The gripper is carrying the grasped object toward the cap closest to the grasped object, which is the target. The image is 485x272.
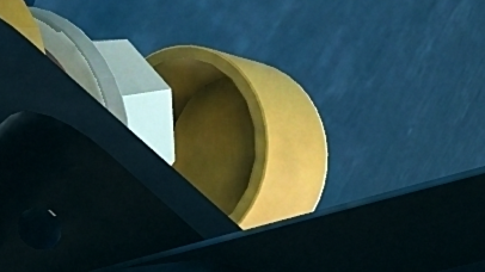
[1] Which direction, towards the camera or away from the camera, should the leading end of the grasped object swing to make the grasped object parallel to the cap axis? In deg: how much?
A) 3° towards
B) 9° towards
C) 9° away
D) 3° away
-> A

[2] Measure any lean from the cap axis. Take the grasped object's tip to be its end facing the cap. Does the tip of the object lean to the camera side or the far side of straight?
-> It leans to the far side, by 3°.

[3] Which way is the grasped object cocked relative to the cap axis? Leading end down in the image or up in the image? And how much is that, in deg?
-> 12° up

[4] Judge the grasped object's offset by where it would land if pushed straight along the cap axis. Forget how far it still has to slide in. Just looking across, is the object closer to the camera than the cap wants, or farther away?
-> farther away

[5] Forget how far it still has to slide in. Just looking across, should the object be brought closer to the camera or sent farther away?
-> closer
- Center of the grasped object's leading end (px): (103, 122)
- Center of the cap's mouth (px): (177, 147)
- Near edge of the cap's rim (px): (254, 160)
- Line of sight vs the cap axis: 35°
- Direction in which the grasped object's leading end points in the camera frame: [0.63, 0.01, 0.77]
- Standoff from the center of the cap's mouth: 13.1 mm
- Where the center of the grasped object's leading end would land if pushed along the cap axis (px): (158, 132)
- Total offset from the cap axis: 4.0 mm
